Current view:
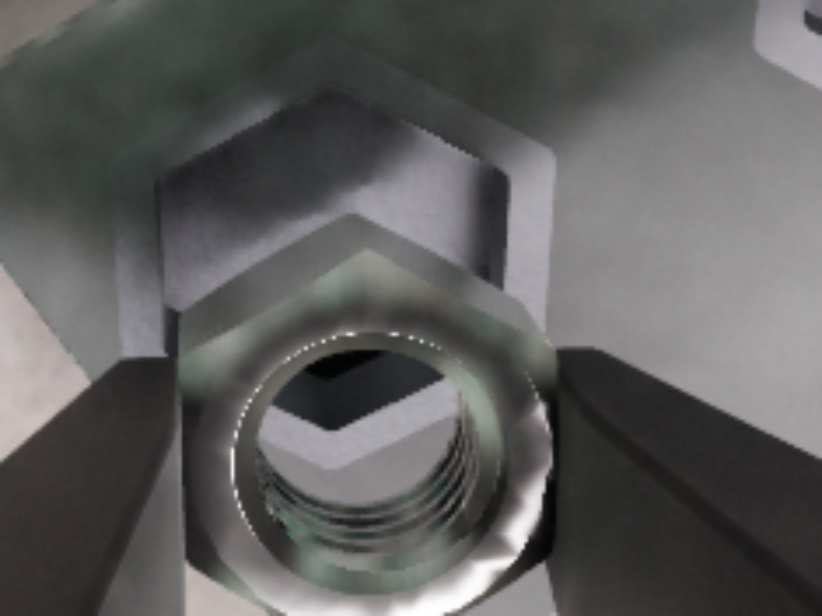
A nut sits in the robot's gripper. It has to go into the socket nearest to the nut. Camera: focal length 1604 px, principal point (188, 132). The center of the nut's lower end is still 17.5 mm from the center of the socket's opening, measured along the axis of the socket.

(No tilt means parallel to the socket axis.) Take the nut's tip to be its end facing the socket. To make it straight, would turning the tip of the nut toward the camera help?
Yes

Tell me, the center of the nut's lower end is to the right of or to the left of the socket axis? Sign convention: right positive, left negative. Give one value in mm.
0

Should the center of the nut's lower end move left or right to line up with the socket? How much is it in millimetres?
0 mm

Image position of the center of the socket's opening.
(331, 267)

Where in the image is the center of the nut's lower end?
(351, 396)

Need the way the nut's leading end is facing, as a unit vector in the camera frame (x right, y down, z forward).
[0.00, -0.18, 0.98]

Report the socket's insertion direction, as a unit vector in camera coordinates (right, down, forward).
[0.02, -0.43, 0.90]

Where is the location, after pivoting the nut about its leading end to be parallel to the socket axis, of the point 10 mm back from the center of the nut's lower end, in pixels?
(362, 487)

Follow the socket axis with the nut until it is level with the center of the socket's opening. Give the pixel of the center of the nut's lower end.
(335, 269)
